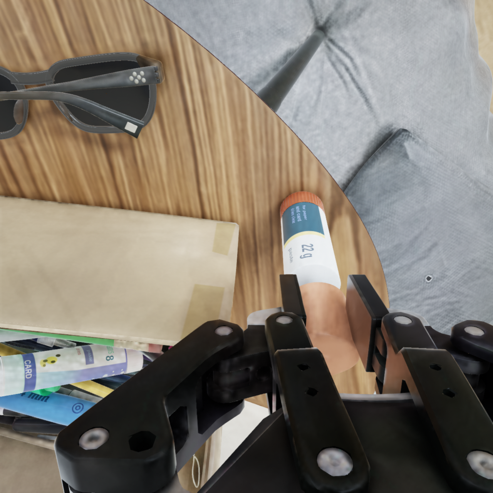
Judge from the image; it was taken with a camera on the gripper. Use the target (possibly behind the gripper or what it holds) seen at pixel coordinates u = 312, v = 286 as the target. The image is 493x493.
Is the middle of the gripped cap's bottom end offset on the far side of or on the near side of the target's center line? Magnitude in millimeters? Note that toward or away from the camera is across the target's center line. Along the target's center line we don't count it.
near side, 1.9 mm
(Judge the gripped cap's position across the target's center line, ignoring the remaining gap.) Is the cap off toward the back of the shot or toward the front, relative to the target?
Toward the front
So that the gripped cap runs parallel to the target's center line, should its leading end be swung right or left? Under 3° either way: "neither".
neither
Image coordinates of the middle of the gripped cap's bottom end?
(315, 305)
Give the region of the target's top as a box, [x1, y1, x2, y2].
[285, 264, 340, 306]
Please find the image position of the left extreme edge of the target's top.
(284, 289)
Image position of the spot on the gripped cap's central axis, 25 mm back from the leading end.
(322, 348)
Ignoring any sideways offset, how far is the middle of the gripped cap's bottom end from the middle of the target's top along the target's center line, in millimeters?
15.3 mm
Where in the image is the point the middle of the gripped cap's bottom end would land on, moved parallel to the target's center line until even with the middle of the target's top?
(312, 283)
